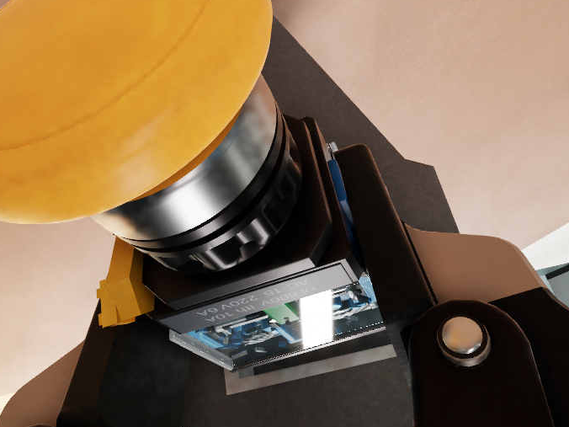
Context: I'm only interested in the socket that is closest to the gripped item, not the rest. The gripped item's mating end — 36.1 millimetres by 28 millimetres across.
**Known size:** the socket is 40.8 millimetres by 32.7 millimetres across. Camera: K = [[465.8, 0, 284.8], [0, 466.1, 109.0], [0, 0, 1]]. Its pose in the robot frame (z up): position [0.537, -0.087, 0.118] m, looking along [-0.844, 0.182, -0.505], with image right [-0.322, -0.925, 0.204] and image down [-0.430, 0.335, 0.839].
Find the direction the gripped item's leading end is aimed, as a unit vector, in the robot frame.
[-0.98, 0.03, 0.22]

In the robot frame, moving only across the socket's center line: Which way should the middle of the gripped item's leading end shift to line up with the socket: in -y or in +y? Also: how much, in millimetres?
-y, 2.3 mm

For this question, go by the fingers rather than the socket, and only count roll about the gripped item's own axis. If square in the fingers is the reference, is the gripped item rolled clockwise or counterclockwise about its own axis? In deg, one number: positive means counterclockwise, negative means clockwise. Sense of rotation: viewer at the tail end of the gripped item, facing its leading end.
-1

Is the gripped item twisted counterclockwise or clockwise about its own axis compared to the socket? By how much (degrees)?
counterclockwise, 1 degree

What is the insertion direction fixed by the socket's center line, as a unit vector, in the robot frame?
[-0.97, 0.23, 0.00]

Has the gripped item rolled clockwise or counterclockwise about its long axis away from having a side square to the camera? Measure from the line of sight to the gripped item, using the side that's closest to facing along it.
clockwise

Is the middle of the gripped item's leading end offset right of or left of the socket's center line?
left

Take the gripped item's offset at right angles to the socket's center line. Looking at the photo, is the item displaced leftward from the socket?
Yes

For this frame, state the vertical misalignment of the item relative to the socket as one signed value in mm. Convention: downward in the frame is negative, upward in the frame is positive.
-1.5 mm

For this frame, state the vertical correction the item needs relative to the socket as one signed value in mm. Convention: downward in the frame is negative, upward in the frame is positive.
+1.5 mm

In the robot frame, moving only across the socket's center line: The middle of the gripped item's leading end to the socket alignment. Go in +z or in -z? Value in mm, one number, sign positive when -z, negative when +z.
1.1

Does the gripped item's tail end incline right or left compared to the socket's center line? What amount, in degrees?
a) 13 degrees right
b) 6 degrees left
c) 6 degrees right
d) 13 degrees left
d

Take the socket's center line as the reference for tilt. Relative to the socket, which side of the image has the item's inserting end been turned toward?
Right

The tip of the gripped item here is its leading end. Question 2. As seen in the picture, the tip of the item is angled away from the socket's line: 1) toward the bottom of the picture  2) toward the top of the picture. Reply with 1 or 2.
1

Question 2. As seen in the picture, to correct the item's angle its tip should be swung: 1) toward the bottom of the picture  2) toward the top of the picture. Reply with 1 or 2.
2
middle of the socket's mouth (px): (313, 281)
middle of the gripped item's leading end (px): (302, 282)
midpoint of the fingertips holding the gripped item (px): (260, 216)
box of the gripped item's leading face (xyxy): [223, 203, 401, 373]
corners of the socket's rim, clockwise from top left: (220, 233), (377, 197), (420, 337), (239, 379)
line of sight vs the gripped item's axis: 26 degrees
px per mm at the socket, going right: 4.2
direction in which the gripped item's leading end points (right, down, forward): [0.33, 0.61, 0.72]
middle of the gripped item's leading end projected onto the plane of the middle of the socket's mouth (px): (304, 288)
